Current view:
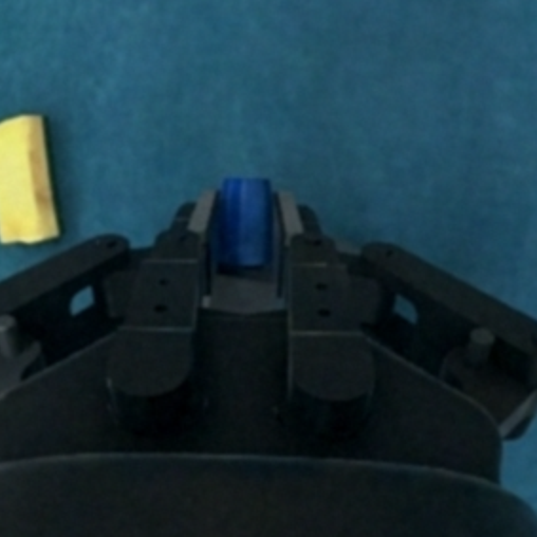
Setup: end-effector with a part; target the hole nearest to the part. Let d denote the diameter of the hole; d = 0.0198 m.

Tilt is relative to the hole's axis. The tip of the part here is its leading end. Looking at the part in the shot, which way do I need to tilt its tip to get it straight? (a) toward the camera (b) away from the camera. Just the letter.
b

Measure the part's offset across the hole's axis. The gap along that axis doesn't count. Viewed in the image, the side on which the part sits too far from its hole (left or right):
Right

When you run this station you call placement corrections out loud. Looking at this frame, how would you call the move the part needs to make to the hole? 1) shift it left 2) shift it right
1

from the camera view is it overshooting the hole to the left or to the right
to the right

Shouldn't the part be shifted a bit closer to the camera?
No

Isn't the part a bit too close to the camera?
Yes

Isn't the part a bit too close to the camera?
Yes

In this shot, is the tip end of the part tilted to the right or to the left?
It's tilted to the right.

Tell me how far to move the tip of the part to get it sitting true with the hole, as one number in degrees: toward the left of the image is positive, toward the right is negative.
13°

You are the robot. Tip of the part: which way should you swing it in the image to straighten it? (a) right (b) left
b
